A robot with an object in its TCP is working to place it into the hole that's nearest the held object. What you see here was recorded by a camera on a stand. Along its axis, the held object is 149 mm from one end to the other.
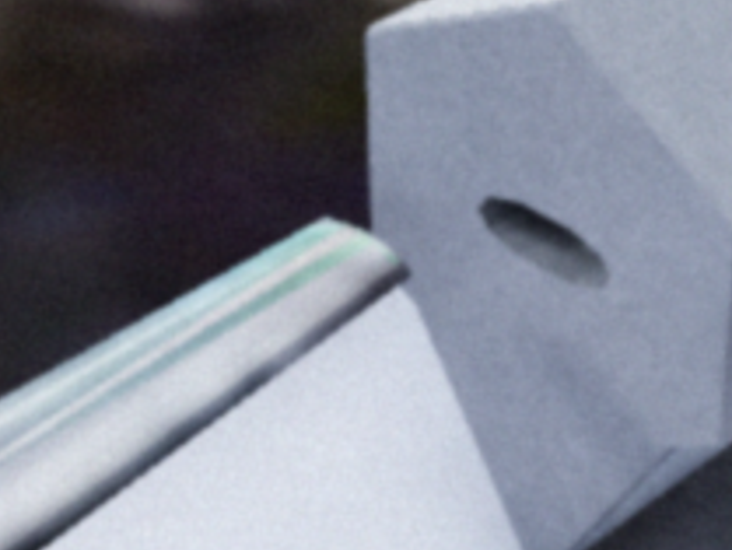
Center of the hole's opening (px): x=544, y=243
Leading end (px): x=373, y=243
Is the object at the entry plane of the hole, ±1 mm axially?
No
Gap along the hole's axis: 7 mm
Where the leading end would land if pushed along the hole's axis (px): x=452, y=198
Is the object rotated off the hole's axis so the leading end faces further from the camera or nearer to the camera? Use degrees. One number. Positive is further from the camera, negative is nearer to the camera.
-2
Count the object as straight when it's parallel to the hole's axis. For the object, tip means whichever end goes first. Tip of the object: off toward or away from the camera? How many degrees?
Toward, 2°
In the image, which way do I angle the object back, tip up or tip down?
Tip down
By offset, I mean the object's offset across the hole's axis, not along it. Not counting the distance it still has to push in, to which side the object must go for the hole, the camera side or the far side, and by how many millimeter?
To the camera side, 5 mm.
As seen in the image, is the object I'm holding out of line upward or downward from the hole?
upward
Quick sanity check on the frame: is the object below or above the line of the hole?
Above
